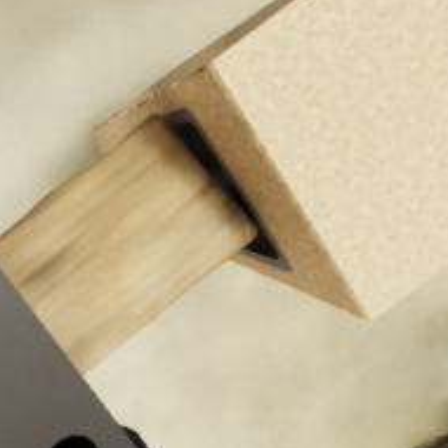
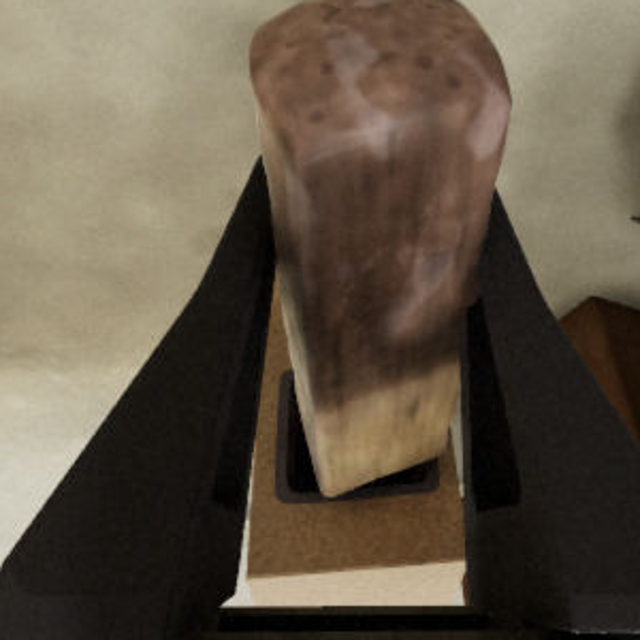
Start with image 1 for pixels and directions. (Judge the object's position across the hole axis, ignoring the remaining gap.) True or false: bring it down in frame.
True
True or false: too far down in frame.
False
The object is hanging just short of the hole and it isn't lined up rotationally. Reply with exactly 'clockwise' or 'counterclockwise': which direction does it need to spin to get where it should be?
clockwise
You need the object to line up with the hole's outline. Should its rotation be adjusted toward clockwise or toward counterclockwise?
It should be adjusted toward clockwise.
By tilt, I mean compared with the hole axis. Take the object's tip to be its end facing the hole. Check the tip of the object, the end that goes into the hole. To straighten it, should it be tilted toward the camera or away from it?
Toward the camera
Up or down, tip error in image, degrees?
Up 2°
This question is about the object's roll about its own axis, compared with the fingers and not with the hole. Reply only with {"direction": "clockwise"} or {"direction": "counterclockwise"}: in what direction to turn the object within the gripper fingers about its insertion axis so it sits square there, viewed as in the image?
{"direction": "clockwise"}
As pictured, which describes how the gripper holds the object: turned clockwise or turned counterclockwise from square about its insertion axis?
It's held turned counterclockwise from square.
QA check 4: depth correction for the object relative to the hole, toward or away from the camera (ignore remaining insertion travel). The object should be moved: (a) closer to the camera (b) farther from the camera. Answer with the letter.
b
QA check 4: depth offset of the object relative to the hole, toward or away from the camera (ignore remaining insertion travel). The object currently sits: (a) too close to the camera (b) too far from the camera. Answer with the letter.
a
